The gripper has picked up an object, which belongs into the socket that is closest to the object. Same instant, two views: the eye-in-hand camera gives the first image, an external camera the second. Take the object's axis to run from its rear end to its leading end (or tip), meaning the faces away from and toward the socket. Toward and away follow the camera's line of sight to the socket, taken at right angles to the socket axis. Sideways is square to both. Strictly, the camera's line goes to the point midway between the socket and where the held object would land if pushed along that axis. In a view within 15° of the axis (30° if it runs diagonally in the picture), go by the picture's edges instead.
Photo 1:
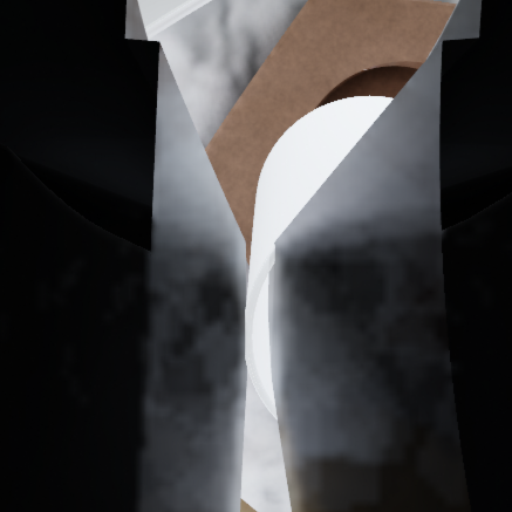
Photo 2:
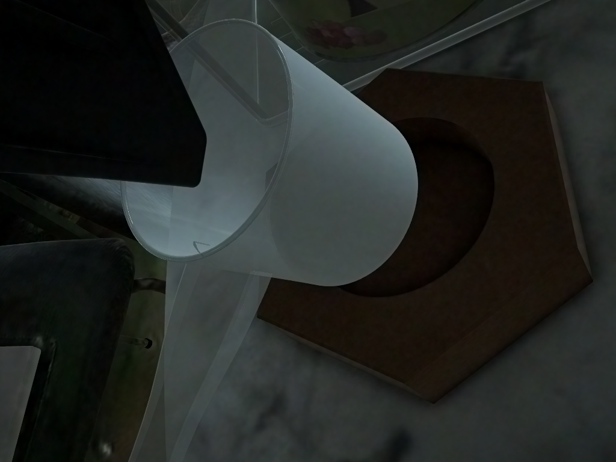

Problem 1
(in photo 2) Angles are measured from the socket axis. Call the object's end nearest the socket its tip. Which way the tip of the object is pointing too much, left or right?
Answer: It points too much to the right.
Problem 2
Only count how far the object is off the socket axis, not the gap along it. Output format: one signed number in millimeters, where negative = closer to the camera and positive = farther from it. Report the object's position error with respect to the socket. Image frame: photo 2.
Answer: 6.9
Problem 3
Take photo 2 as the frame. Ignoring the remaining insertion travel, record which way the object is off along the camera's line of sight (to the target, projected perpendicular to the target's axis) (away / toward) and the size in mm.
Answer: Away, 6.9 mm
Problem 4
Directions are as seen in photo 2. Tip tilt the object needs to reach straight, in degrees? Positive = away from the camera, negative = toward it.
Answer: -8°
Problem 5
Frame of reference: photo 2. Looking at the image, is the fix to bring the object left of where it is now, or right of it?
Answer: The fix is to bring it right.
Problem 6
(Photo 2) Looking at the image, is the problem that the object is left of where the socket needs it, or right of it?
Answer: It's left of it.
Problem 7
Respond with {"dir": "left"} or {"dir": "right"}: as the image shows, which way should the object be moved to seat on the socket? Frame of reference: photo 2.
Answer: {"dir": "right"}
